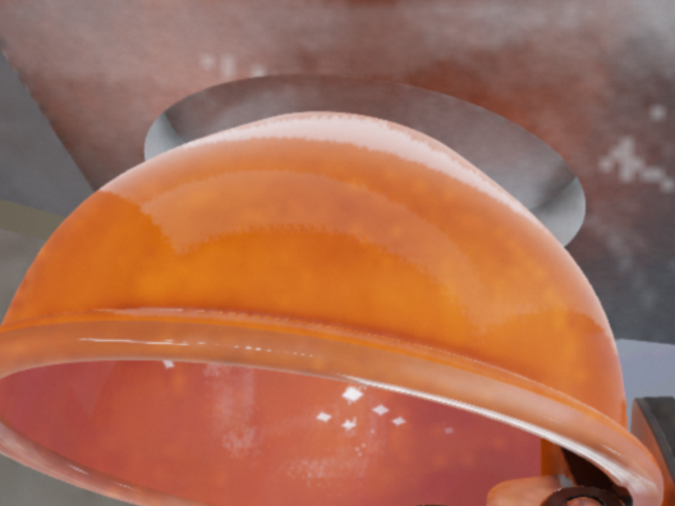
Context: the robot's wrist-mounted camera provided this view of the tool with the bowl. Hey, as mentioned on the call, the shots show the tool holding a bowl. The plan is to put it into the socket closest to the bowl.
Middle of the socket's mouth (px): [364, 199]
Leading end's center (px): [354, 190]
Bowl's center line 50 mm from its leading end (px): [308, 463]
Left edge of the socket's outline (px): [146, 165]
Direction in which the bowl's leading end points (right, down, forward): [0.13, -0.93, 0.35]
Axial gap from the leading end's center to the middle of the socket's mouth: 2 mm
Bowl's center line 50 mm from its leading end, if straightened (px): [313, 468]
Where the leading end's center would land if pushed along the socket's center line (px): [356, 181]
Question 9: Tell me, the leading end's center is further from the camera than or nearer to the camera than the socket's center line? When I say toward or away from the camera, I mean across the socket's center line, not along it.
Nearer
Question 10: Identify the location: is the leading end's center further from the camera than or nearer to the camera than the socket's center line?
Nearer
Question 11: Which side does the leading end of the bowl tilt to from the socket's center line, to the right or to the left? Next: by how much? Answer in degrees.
Right, 1 deg
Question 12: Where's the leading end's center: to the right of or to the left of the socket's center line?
Left
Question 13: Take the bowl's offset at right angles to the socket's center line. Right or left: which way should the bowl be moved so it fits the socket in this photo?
right
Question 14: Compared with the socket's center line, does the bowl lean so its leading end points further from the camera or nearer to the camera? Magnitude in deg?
Further, 4 deg
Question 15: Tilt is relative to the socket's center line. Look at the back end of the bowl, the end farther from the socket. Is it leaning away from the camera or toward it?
Toward it
